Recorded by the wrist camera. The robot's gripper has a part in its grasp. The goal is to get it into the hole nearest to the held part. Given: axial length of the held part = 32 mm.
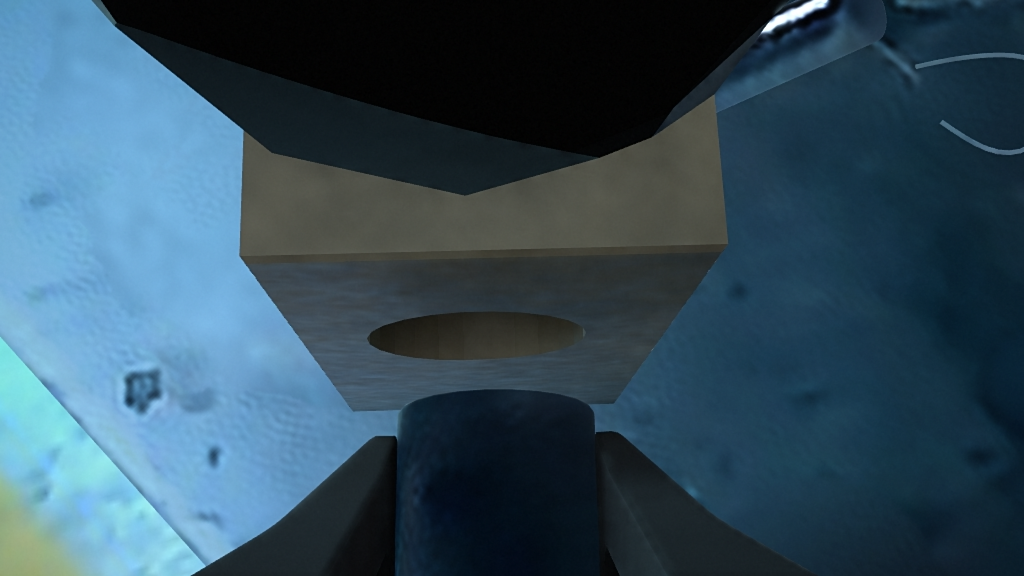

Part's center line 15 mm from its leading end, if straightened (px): [500, 536]
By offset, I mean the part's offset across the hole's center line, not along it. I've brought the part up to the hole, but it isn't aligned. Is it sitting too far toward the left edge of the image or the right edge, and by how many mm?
The right edge, 2 mm
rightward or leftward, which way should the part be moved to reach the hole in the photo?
leftward
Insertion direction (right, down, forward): [-0.03, -0.96, 0.26]
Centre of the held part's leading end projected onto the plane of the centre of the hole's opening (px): [493, 324]
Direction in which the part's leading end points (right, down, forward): [-0.01, -0.94, 0.33]
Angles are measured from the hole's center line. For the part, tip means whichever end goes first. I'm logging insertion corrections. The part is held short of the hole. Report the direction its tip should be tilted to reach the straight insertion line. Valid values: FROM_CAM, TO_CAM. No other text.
TO_CAM
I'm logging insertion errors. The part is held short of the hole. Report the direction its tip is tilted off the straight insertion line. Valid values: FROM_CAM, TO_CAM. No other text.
FROM_CAM
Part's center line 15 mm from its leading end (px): [497, 536]
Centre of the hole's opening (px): [476, 338]
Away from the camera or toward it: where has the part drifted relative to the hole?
Toward it
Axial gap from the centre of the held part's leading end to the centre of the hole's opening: 1.1 cm
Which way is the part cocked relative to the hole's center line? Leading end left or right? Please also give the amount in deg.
Right, 1°
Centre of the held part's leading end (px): [496, 411]
